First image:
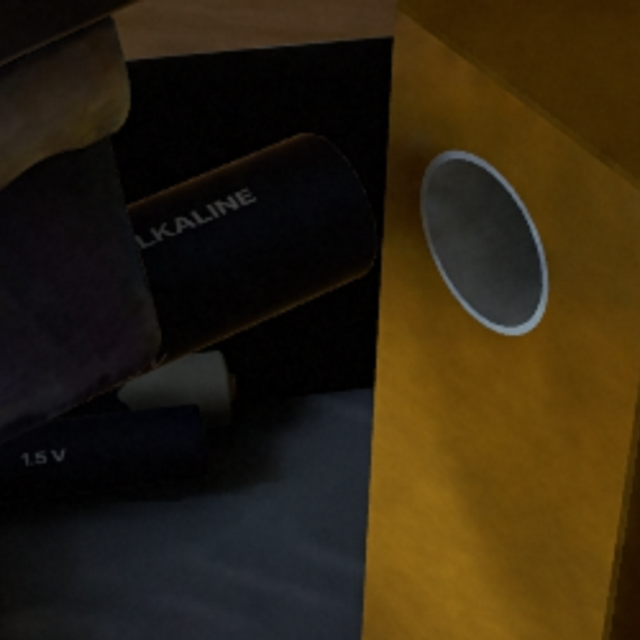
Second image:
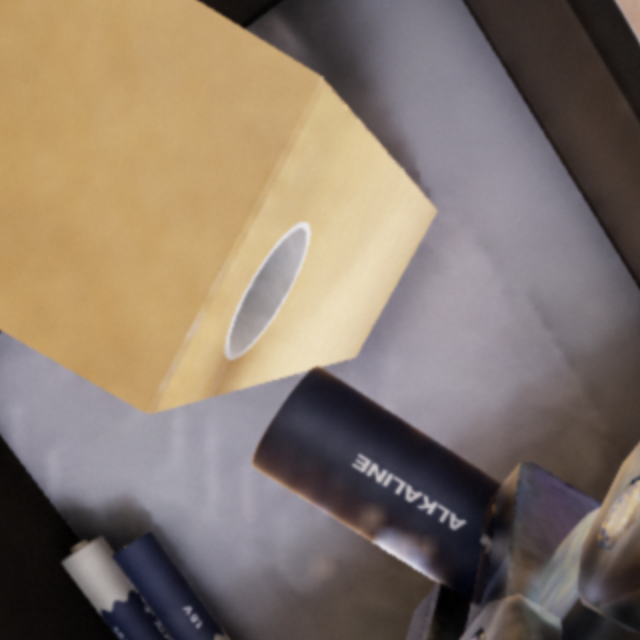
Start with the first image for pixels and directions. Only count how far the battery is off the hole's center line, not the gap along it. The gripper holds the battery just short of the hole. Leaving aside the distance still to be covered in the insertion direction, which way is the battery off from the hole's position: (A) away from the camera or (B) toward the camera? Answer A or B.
A
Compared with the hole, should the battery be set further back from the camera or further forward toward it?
Further forward
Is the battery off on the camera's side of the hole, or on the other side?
the other side
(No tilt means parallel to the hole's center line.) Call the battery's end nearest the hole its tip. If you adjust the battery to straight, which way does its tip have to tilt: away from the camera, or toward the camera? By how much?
Away from the camera, 3 degrees
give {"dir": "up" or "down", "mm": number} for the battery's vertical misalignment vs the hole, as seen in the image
{"dir": "up", "mm": 9.0}
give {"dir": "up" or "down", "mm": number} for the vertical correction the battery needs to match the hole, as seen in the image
{"dir": "down", "mm": 9.0}
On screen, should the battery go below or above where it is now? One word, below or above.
below
